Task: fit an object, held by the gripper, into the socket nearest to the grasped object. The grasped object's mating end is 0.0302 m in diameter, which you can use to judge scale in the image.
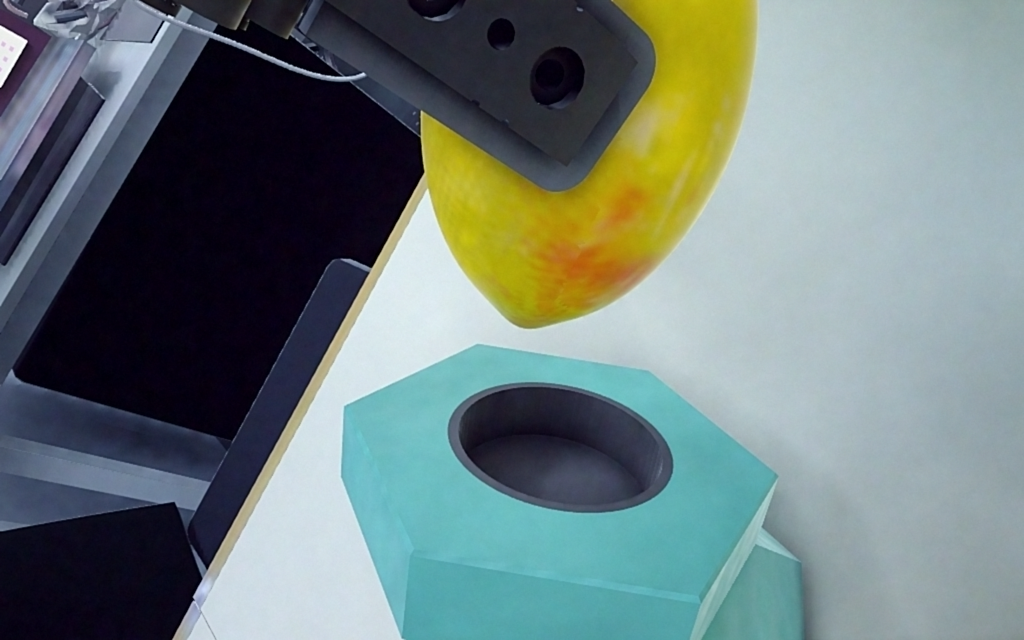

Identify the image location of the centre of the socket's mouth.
[560, 437]
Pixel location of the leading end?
[522, 326]
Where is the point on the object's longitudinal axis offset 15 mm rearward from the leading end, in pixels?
[543, 249]
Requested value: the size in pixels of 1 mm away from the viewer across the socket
3.1
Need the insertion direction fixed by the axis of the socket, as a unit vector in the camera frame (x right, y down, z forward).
[-0.13, 0.91, 0.39]
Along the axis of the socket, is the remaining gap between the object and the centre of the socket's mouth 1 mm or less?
No
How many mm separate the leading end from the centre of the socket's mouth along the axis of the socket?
14.7 mm
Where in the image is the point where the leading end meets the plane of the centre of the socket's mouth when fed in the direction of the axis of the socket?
[511, 396]
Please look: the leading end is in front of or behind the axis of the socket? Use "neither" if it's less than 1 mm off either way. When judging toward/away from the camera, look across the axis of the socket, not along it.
Behind
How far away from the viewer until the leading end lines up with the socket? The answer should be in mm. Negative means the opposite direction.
-11.4
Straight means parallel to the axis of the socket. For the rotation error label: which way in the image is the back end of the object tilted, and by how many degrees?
Right, 6°
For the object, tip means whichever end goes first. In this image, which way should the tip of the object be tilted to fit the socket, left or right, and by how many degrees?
Right, 6 degrees
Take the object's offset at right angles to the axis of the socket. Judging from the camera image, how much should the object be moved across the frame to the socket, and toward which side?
9.9 mm toward the right
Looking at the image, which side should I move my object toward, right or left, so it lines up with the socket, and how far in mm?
Right, 9.9 mm
